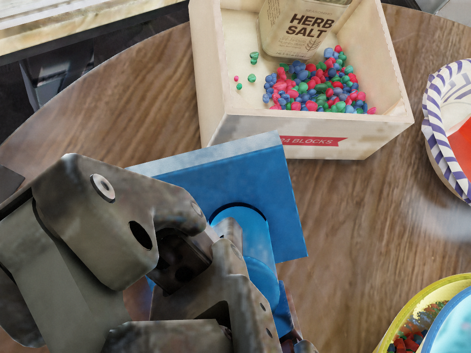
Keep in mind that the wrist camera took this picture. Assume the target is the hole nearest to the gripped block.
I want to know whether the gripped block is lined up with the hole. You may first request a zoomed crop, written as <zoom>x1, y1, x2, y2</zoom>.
<zoom>180, 150, 320, 290</zoom>
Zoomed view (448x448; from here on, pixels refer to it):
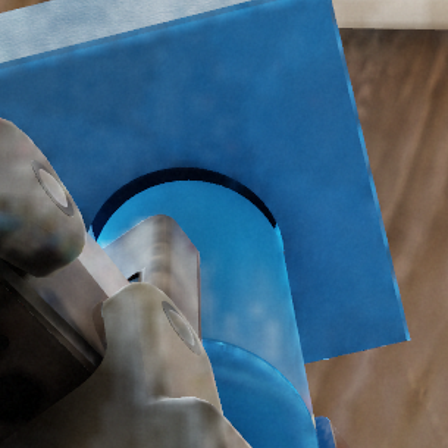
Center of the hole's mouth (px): (184, 259)
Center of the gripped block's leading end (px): (188, 272)
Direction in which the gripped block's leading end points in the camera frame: [0.01, -0.22, 0.97]
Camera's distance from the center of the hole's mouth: 22.1 cm
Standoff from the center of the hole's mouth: 0.005 m
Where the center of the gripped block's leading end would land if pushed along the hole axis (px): (188, 258)

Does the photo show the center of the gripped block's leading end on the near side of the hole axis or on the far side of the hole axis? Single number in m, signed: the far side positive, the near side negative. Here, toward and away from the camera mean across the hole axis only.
0.000

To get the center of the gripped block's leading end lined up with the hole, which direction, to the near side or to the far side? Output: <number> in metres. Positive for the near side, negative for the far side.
0.000

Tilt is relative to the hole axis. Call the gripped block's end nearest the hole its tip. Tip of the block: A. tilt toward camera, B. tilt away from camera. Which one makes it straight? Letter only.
A

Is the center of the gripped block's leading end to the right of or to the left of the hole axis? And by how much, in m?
Right, 0.001 m

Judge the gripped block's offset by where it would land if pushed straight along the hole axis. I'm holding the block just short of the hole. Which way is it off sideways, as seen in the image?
Right.
